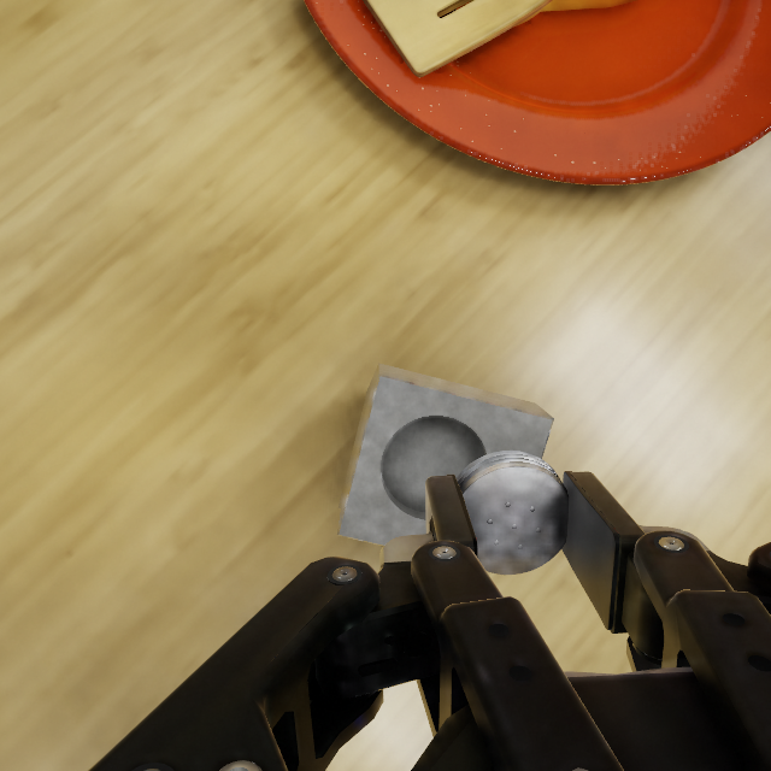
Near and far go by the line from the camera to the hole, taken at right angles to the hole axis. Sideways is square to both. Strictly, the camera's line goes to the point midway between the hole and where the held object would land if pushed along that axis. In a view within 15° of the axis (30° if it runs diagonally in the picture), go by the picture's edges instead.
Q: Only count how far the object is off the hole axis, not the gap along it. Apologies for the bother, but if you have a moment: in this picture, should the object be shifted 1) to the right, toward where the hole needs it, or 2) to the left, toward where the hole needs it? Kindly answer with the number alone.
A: 2
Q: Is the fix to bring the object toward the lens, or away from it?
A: Toward the lens, 6.4 mm.
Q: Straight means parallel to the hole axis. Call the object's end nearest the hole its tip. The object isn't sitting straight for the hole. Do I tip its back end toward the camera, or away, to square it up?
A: Toward
